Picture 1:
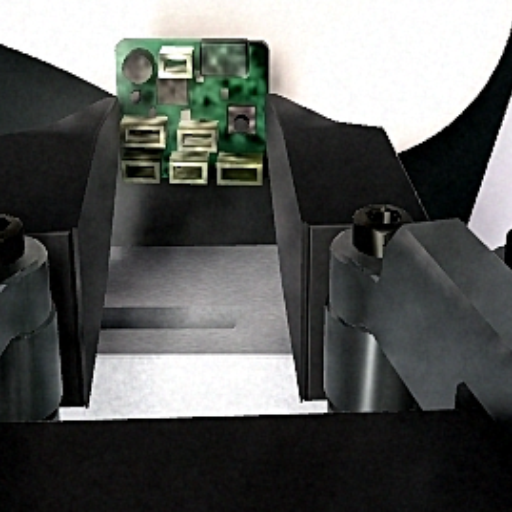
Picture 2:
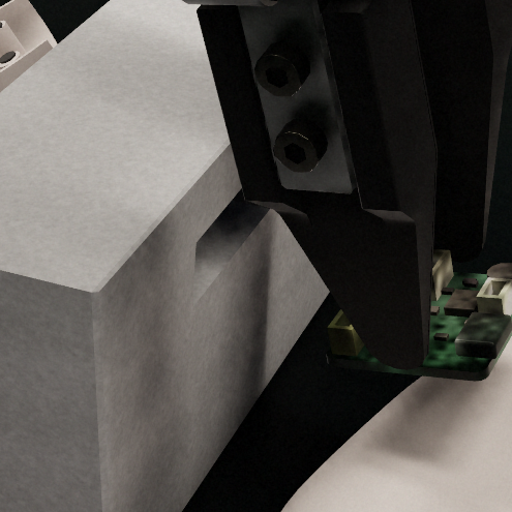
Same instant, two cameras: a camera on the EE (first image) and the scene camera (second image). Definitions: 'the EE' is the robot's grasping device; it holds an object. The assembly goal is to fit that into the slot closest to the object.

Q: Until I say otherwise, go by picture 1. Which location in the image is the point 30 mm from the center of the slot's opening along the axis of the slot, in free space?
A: [145, 133]
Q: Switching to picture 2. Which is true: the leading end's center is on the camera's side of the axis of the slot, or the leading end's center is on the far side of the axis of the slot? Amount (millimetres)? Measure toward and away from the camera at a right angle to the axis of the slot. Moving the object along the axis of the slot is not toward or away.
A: camera's side, 3.8 mm
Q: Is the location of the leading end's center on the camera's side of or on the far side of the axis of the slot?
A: camera's side
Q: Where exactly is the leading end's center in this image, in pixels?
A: [354, 301]
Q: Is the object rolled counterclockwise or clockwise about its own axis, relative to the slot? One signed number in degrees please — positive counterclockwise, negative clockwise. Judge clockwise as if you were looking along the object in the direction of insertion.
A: 0
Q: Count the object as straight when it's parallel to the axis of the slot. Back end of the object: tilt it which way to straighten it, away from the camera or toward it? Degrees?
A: Away from the camera, 9°
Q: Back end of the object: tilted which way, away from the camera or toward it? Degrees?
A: Toward the camera, 9°
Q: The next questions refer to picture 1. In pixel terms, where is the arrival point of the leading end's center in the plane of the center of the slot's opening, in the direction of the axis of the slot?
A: [199, 310]
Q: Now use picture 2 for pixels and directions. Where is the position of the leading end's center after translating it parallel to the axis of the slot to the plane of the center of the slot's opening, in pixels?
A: [214, 268]
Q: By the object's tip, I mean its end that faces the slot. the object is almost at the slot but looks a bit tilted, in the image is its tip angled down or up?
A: its tip is angled down.
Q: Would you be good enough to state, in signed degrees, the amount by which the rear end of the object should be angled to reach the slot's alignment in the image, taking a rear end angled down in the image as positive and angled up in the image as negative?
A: +8°
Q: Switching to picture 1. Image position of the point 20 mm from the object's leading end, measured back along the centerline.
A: [190, 62]
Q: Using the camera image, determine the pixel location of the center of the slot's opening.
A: [154, 317]
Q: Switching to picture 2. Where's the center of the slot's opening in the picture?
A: [233, 226]
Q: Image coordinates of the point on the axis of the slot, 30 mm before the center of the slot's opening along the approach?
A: [429, 271]
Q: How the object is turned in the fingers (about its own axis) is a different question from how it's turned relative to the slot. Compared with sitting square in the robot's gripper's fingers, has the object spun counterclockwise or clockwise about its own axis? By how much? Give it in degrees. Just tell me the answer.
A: clockwise, 7°
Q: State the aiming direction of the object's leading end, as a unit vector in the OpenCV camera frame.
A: [-0.91, -0.05, 0.41]
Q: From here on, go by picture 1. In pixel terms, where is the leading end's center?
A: [193, 181]
